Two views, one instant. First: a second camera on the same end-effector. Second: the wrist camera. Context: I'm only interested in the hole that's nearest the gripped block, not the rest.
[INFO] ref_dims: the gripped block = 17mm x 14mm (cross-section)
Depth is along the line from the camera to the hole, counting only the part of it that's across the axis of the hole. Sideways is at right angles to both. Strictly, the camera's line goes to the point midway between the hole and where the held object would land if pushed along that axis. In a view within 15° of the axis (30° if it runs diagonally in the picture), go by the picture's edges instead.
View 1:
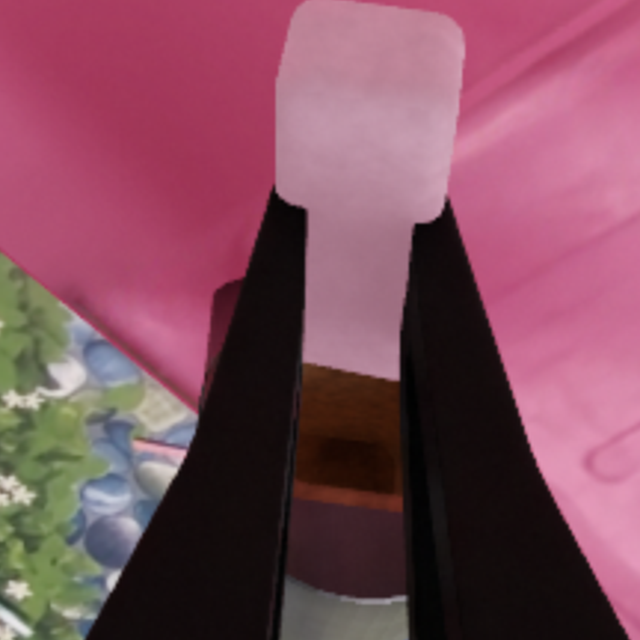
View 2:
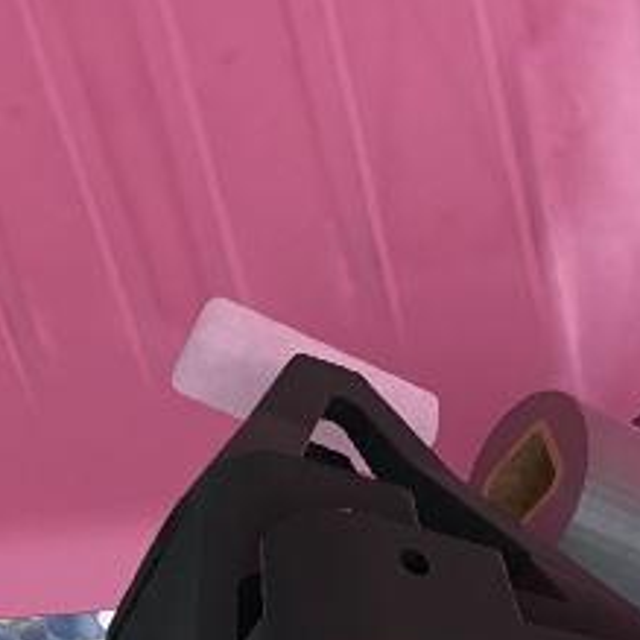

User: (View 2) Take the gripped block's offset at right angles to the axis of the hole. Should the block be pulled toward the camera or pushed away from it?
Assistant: pulled
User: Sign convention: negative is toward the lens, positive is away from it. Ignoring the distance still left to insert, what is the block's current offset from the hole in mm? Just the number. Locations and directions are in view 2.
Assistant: 5.5
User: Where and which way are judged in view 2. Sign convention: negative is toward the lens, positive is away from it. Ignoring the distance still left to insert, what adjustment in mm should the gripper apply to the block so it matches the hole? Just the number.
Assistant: -5.5
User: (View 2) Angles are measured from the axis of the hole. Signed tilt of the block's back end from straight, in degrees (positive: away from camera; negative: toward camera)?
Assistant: +9°
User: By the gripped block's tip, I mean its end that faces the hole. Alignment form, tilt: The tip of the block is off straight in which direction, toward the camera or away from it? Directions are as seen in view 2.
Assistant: The tip is off straight by 9° toward the camera.
